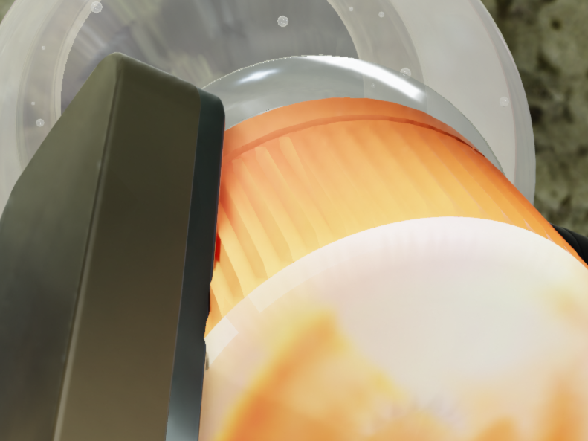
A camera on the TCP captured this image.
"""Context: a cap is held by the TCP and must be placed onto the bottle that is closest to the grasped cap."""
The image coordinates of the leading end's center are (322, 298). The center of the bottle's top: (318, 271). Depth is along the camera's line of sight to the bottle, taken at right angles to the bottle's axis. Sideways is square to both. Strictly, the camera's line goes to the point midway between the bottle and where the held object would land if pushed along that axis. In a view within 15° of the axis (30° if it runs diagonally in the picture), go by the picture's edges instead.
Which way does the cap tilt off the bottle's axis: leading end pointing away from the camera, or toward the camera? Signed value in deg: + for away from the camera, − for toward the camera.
-19
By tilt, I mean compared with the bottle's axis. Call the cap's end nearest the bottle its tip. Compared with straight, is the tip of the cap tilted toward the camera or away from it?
The tip is tilted 19° toward the camera.
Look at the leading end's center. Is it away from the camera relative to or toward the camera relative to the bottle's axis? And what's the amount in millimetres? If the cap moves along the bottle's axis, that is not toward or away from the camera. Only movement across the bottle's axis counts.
toward, 0.7 mm
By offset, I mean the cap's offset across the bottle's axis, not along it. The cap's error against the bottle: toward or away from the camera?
Toward
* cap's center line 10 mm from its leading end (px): (369, 385)
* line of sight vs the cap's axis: 36°
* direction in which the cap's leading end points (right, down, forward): [-0.32, -0.35, 0.88]
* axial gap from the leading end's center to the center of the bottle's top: 8.5 mm
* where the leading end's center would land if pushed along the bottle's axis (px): (305, 269)
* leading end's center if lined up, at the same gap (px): (336, 300)
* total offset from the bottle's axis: 1.0 mm
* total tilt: 19°
